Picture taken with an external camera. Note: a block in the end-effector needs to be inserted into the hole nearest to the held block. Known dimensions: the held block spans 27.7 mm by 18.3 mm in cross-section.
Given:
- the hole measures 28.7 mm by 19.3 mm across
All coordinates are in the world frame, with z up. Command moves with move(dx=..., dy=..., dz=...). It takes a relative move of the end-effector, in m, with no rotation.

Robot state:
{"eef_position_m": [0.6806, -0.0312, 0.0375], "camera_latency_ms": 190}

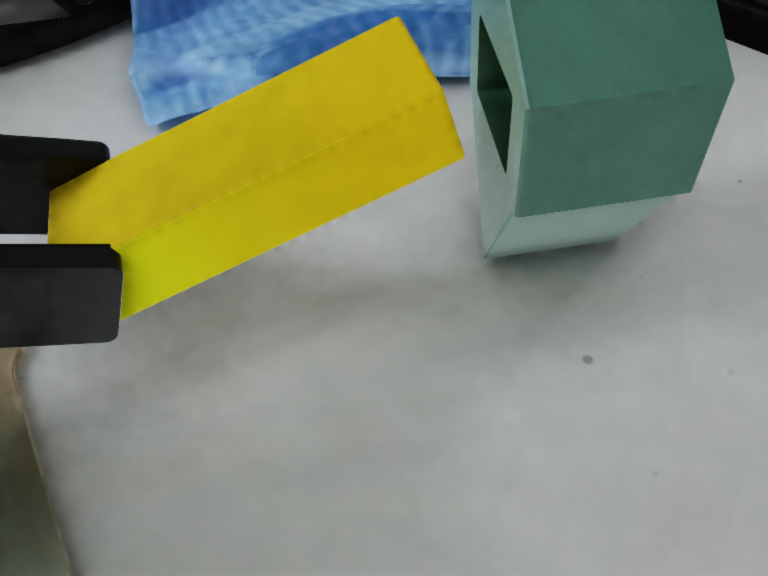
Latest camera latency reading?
190 ms
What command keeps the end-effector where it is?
move(dx=0.0000, dy=0.0000, dz=0.0000)
